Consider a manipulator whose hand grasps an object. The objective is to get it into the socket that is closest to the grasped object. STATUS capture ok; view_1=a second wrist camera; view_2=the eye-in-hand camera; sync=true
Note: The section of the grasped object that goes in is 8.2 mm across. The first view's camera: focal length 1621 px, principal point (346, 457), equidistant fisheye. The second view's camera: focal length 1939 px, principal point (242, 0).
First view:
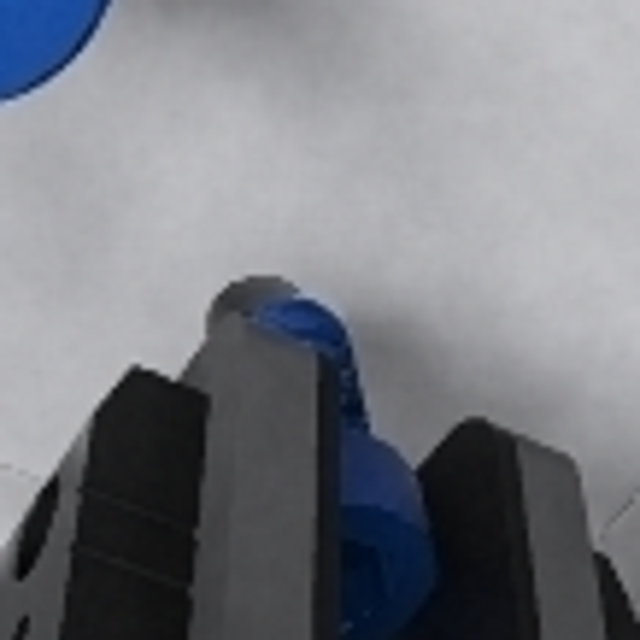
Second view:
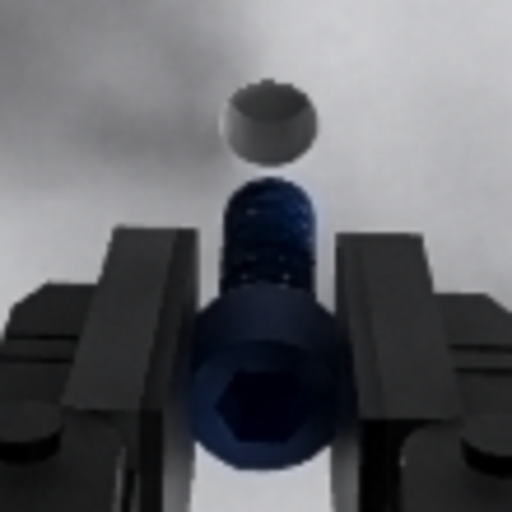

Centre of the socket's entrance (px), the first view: (261, 324)
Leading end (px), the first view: (294, 342)
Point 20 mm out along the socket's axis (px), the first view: (278, 472)
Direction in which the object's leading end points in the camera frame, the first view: [-0.12, -0.59, 0.80]
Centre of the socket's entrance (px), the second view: (269, 124)
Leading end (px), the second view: (269, 215)
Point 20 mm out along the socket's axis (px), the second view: (267, 236)
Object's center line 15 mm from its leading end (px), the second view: (266, 310)
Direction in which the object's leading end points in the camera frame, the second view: [0.03, -0.43, 0.90]
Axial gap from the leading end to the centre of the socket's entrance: 9.0 mm
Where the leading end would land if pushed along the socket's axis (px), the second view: (270, 166)
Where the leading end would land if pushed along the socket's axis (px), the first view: (285, 282)

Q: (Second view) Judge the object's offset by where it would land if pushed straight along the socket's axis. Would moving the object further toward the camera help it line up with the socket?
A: Yes

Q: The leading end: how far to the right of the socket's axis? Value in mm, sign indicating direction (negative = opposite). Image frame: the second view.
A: 0.2

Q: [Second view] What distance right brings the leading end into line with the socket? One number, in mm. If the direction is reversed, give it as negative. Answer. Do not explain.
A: -0.2

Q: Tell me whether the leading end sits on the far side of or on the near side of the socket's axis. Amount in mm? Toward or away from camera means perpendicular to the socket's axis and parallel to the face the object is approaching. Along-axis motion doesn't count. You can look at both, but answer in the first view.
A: 3.7 mm to the near side

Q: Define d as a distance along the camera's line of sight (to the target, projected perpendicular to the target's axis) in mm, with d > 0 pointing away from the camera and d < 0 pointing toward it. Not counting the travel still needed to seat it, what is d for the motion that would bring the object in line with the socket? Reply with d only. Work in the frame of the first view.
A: 3.7
